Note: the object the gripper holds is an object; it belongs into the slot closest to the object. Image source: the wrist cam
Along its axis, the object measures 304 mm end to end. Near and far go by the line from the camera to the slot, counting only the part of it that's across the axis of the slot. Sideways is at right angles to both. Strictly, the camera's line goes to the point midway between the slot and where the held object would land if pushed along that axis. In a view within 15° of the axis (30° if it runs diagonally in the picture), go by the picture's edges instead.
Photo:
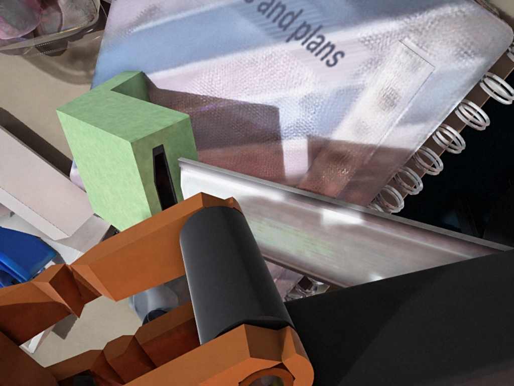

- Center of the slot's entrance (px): [167, 196]
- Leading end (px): [187, 198]
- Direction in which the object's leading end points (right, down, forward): [-0.80, -0.24, 0.56]
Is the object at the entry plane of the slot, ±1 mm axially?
No
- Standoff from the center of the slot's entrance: 13.7 mm
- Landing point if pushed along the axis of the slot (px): [164, 187]
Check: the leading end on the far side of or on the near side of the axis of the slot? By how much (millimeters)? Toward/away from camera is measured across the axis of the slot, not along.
Near side, 3.0 mm
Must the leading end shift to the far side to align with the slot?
Yes
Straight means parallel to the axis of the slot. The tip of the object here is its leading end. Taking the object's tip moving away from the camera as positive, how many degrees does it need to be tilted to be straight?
6°
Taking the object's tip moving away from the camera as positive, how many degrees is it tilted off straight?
-6°
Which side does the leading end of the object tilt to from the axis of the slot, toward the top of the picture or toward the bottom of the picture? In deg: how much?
Down, 6°
